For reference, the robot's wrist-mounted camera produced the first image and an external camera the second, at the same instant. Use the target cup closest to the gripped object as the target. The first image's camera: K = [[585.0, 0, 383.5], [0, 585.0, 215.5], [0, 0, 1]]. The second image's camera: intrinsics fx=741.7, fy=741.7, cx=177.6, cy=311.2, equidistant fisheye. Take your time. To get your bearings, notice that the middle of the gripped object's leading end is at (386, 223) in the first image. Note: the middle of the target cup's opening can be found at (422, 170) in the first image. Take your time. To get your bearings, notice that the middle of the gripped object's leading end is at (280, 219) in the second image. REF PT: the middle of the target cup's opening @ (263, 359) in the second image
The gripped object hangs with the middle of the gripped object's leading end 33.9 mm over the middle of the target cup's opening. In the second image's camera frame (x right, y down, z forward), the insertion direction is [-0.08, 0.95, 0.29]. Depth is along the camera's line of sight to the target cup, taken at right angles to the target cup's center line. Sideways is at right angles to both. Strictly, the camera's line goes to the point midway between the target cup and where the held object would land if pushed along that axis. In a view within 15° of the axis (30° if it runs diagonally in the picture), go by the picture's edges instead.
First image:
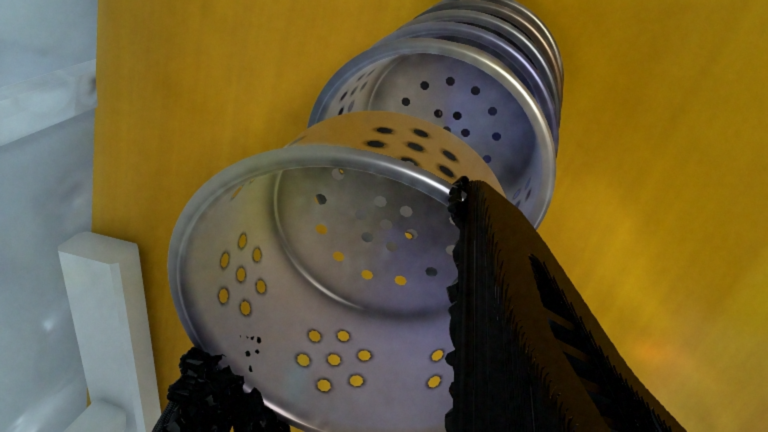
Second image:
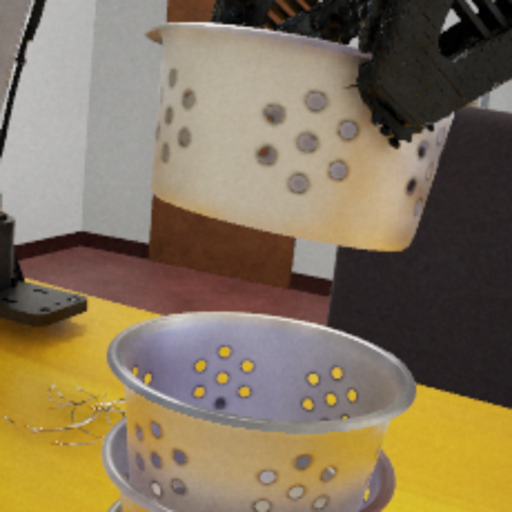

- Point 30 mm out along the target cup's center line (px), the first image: (395, 216)
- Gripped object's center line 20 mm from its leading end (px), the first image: (366, 274)
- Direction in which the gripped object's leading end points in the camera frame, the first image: [0.22, -0.53, 0.82]
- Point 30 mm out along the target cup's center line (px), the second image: (278, 235)
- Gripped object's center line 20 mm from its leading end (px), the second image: (298, 132)
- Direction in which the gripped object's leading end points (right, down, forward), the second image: [-0.19, 0.95, 0.25]
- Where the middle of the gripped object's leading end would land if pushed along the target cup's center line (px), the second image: (263, 360)
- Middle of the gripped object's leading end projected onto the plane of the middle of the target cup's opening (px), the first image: (419, 170)

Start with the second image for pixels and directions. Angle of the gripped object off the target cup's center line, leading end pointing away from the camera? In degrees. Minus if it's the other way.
-3

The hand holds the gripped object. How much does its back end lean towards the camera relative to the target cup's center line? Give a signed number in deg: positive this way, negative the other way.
-3

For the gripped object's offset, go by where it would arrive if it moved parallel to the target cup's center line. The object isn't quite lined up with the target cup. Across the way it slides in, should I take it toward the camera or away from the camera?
away

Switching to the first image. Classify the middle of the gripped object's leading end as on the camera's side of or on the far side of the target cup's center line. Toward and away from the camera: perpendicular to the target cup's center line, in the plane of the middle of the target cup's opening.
Far side

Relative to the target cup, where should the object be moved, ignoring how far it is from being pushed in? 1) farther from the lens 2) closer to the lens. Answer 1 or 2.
2
